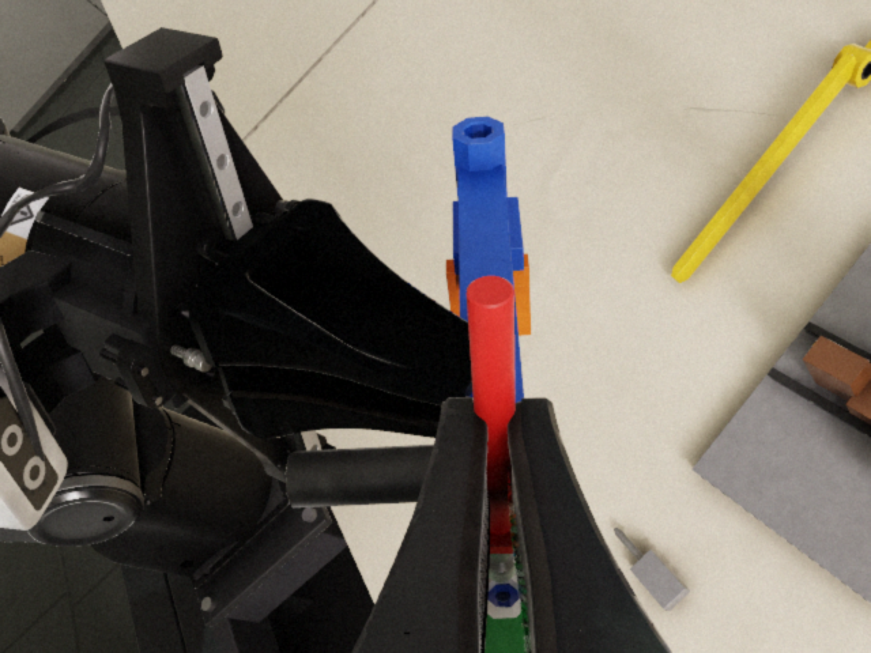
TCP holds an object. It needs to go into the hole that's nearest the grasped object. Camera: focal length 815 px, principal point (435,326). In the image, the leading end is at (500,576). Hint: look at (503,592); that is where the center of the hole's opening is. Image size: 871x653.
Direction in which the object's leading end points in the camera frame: [0.07, 0.71, 0.70]
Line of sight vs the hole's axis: 26°
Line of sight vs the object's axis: 28°
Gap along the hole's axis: 3 mm
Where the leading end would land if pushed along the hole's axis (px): (501,583)
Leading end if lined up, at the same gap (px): (502,585)
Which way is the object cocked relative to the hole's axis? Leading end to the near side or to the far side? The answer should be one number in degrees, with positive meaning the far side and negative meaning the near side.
0
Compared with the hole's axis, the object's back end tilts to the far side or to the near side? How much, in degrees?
0°
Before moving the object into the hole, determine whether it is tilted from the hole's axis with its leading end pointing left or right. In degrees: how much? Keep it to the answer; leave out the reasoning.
Left, 1°
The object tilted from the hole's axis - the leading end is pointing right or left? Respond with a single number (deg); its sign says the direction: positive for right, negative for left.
-1
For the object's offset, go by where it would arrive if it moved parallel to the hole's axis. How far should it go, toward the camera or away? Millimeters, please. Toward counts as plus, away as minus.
+2 mm
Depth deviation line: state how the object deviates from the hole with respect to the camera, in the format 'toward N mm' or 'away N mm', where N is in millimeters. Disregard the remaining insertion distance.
away 2 mm
